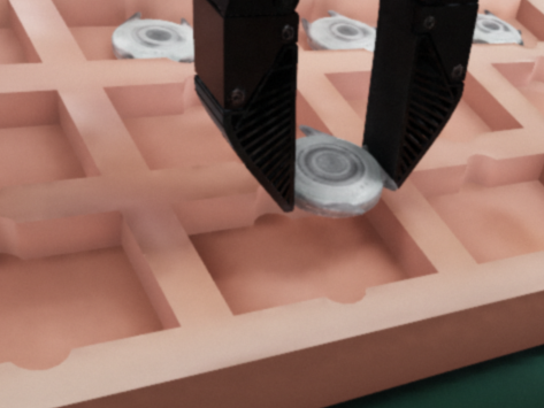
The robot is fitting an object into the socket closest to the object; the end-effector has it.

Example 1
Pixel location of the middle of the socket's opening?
(306, 239)
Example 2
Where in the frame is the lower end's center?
(327, 184)
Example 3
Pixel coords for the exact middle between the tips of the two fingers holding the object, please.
(329, 185)
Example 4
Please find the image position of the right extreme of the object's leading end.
(380, 194)
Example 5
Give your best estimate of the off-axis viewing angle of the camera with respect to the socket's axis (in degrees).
51.2°
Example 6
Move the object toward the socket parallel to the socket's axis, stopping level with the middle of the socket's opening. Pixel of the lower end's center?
(324, 204)
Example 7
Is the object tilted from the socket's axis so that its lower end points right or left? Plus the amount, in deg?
Left, 0.7°
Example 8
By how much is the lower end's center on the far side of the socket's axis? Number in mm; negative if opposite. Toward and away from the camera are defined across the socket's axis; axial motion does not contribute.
24.0
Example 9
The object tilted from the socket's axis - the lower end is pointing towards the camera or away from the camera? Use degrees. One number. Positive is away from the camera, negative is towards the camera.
4.4
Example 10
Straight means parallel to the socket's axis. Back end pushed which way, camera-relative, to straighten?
Away from the camera.
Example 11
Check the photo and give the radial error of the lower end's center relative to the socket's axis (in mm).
24.5 mm
